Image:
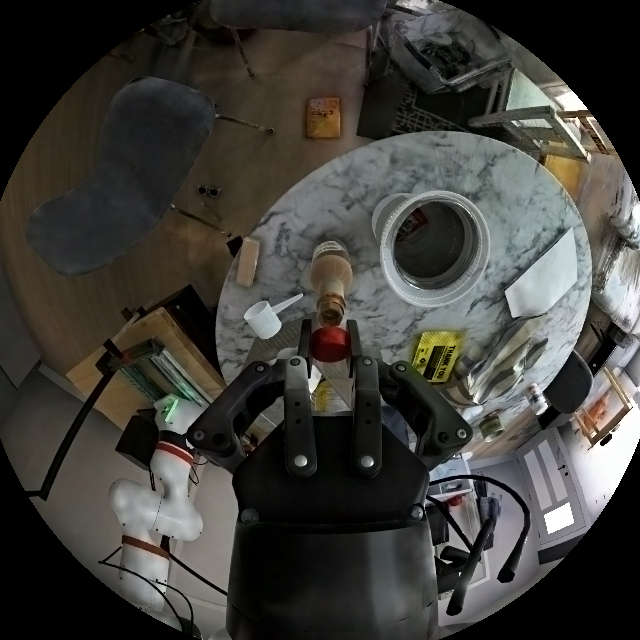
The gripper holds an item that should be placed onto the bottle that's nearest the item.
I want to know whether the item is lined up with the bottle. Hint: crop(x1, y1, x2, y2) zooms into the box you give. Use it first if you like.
crop(250, 270, 370, 390)
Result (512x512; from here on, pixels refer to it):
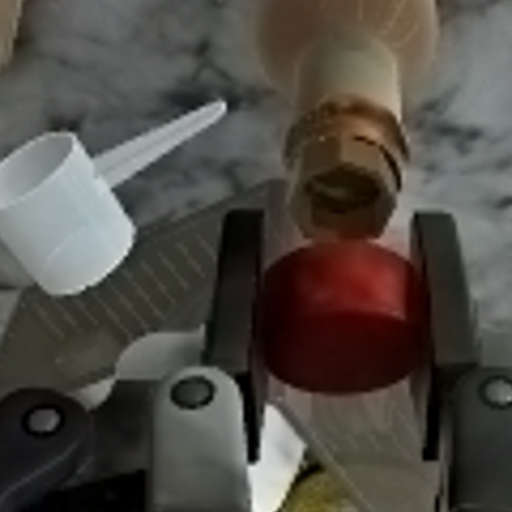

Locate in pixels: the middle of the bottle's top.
[341, 206]

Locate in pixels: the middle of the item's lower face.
[339, 289]

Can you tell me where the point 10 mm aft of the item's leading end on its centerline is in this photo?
[337, 341]

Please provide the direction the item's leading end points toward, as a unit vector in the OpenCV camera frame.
[0.04, -0.75, 0.66]

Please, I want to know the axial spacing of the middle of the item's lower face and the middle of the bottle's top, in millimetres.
36 mm

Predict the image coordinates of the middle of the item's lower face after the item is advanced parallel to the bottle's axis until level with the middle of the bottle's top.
[340, 165]

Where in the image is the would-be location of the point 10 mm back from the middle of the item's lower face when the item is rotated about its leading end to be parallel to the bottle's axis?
[338, 331]

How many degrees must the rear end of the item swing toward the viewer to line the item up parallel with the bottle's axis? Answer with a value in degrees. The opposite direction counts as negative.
13

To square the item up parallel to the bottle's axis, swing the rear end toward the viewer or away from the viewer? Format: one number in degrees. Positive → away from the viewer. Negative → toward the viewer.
-13

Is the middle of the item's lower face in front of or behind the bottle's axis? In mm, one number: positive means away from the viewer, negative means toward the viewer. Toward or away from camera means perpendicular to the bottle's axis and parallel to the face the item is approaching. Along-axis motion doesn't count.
-9

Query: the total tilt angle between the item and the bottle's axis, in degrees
13 deg
